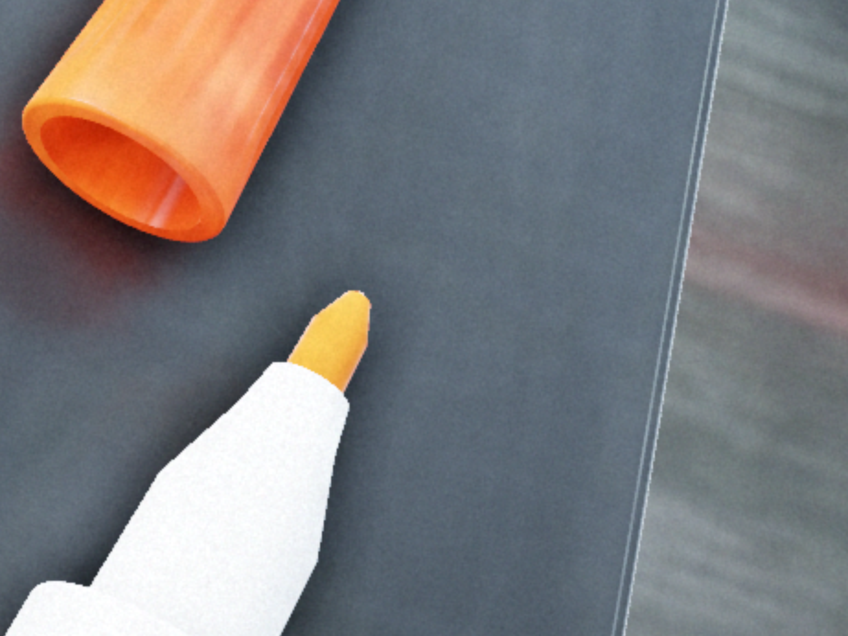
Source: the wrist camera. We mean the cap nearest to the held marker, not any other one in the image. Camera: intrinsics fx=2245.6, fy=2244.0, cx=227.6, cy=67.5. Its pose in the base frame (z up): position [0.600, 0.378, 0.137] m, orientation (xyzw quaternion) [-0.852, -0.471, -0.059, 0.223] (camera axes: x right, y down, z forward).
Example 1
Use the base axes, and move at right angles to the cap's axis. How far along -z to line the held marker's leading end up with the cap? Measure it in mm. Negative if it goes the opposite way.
5.8

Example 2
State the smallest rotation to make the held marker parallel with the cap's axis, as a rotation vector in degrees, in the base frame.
[1, 0, 0]

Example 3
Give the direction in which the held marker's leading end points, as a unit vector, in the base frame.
[-0.42, 0.91, -0.01]

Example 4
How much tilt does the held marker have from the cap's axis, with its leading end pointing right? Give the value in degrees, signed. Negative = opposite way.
0

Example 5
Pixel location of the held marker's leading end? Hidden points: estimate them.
(362, 292)

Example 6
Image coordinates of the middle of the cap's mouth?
(120, 174)

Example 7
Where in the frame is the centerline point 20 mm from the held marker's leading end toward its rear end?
(203, 579)

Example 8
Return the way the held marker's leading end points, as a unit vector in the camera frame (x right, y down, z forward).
[0.47, -0.76, 0.45]

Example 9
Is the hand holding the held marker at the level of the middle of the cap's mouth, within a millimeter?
yes

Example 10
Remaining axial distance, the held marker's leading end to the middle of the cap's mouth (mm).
0.1 mm

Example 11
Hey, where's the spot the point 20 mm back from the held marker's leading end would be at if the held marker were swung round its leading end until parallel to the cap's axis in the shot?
(204, 581)

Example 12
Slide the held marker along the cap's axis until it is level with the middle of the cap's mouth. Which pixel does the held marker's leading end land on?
(363, 290)

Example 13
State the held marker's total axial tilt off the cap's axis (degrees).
1°

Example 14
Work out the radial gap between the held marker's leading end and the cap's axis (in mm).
16.7 mm
